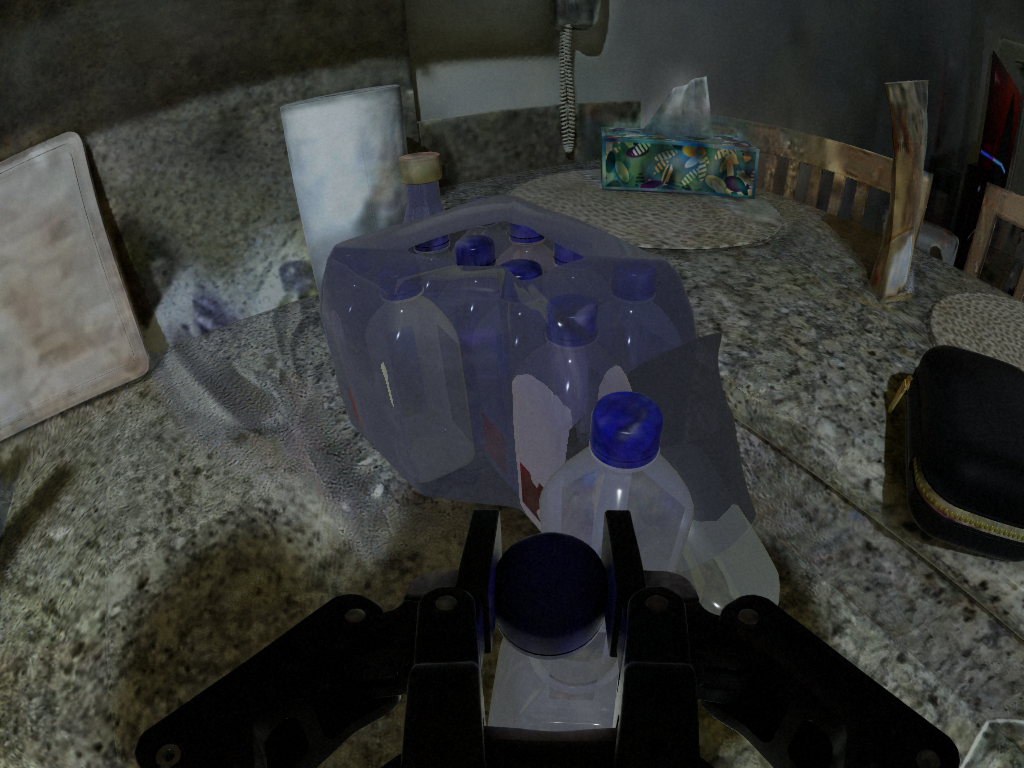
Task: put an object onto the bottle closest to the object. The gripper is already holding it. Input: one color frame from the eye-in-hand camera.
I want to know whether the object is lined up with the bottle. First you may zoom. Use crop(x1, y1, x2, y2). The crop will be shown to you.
crop(430, 440, 720, 730)
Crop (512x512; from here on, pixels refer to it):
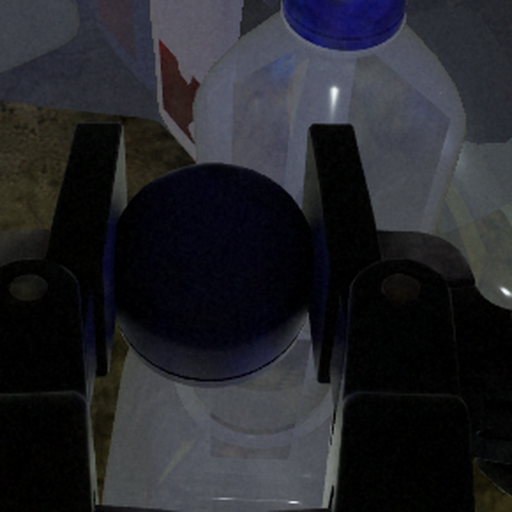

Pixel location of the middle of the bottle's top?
(266,320)

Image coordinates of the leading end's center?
(211,298)

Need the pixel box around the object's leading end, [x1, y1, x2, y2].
[115, 215, 308, 388]

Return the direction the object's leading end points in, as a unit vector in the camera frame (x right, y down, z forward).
[0.06, 0.75, 0.66]

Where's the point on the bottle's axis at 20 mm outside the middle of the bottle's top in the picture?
(272,258)

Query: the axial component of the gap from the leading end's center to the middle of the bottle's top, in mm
6.8

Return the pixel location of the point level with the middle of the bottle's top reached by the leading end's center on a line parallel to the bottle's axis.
(211,318)

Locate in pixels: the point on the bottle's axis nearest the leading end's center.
(268,301)

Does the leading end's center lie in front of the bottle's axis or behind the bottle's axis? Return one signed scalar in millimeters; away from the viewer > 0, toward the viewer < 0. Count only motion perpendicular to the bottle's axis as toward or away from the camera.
0.0

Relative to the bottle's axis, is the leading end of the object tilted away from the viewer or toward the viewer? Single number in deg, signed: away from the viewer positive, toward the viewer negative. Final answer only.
6

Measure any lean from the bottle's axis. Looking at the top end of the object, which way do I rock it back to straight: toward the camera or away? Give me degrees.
Away from the camera, 6°
